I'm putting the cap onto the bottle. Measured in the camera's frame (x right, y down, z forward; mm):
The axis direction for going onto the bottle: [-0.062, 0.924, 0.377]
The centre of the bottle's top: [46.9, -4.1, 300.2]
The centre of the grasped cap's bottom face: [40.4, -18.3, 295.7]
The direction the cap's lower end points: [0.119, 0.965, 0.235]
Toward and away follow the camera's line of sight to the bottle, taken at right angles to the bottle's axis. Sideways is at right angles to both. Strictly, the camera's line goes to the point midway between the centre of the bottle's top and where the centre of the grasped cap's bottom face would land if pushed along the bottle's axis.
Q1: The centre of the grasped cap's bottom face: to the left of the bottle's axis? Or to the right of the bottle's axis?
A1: left
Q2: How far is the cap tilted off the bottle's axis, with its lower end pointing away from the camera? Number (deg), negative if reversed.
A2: -7
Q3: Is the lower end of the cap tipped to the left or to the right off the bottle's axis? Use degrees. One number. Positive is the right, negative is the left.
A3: +12
